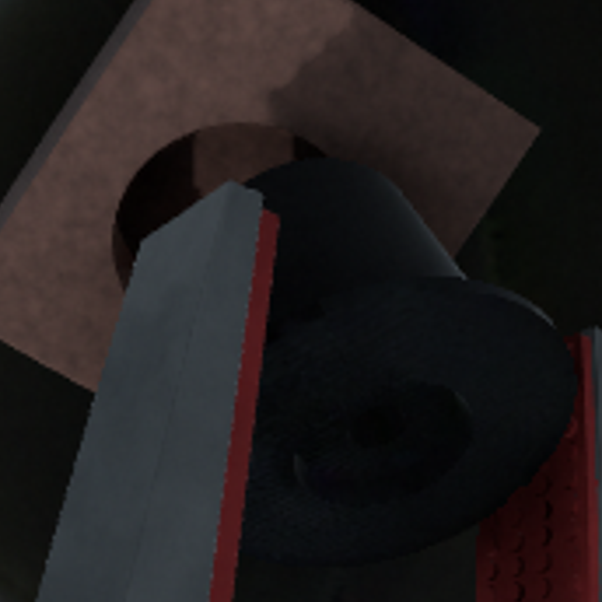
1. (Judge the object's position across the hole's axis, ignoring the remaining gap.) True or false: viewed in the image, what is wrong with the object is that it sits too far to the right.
True
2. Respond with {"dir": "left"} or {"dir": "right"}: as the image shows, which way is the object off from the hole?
{"dir": "right"}
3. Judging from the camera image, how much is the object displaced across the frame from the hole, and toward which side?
10.2 mm toward the right
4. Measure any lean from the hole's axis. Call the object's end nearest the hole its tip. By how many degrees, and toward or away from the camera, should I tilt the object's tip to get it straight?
15 degrees, away from the camera.
